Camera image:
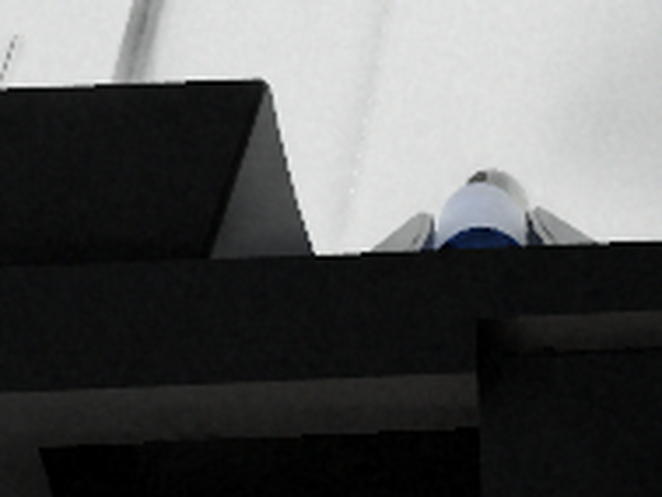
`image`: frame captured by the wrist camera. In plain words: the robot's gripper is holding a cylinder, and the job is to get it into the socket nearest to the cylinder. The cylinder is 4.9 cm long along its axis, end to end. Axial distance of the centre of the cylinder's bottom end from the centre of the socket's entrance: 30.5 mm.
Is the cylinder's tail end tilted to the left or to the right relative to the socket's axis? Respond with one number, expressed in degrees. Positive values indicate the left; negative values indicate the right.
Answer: -6
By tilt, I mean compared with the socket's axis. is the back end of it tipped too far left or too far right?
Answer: right
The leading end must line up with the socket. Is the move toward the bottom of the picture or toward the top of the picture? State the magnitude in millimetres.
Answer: 0 mm
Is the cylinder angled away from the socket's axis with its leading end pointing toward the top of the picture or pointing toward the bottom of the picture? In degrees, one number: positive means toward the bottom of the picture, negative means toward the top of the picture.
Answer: -2
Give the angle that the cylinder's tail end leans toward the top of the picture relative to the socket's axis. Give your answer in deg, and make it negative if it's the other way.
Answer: -2
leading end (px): (481, 229)
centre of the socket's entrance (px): (492, 212)
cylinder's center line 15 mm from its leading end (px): (481, 244)
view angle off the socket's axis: 7°
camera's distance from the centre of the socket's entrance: 22.7 cm
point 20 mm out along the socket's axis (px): (483, 223)
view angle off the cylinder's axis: 9°
